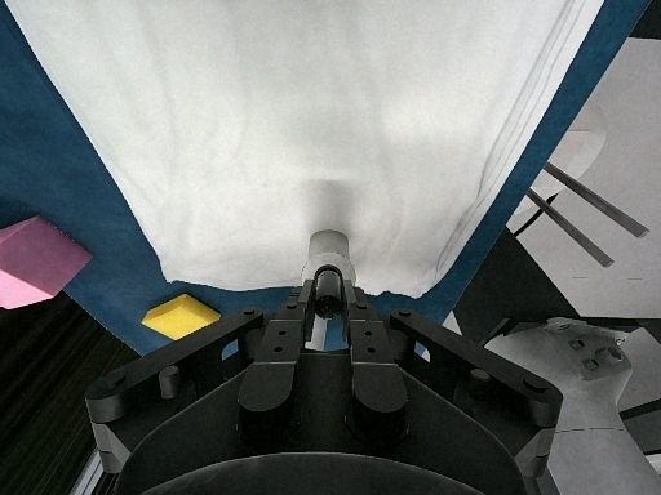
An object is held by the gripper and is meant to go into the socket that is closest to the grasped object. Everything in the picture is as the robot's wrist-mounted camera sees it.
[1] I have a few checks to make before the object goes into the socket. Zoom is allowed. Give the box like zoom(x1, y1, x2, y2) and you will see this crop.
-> zoom(270, 210, 400, 340)
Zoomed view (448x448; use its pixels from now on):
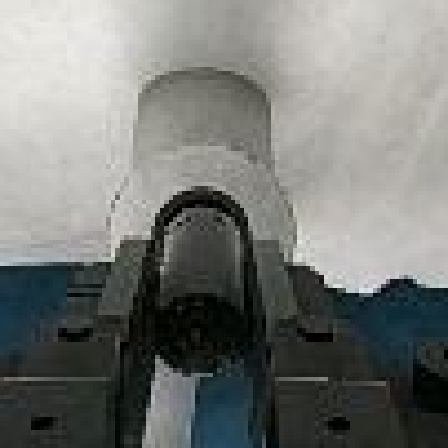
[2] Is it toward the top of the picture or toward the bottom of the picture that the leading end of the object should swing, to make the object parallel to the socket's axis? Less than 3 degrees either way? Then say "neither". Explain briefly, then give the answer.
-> Leading end at [202, 243]
30 mm back along its center line: [200, 302]
If it were straight, that would be at [203, 269]
The difference has a component of 33.3 px toward the bottom of the picture
At about 5.69 px/mm, that's 33.3 / 5.69 = 5.9 mm
Its back end leans asin(5.9 / 30) = 11° that way, so its leading end points toward the top of the picture
Answer: Down
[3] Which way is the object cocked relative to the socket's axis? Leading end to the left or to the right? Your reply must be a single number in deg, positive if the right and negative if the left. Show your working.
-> Leading end at [202, 243]
30 mm back along its center line: [200, 302]
If it were straight, that would be at [203, 269]
The difference has a component of 2.7 px to the left
At about 5.71 px/mm, that's 2.7 / 5.71 = 0.5 mm
Its back end leans asin(0.5 / 30) = 1° that way, so its leading end points to the right
Answer: 1
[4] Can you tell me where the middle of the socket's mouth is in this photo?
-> [201, 237]
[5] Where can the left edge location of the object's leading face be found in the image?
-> [164, 242]
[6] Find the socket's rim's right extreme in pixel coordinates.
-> [241, 237]
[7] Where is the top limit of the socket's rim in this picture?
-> [201, 197]
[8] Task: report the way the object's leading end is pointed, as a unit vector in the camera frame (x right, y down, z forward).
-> [0.00, -0.21, 0.98]
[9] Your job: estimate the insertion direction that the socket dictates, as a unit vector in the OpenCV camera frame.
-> [-0.01, -0.02, 1.00]
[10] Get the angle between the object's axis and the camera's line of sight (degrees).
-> 20 degrees
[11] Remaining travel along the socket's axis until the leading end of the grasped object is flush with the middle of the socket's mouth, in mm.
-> Hard to tell when looking along the axis: probably 17 to 38 mm. A look from the side would help.
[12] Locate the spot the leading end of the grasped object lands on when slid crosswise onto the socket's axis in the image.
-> [201, 254]
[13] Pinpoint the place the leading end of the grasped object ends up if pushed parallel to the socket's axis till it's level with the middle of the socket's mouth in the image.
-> [202, 226]
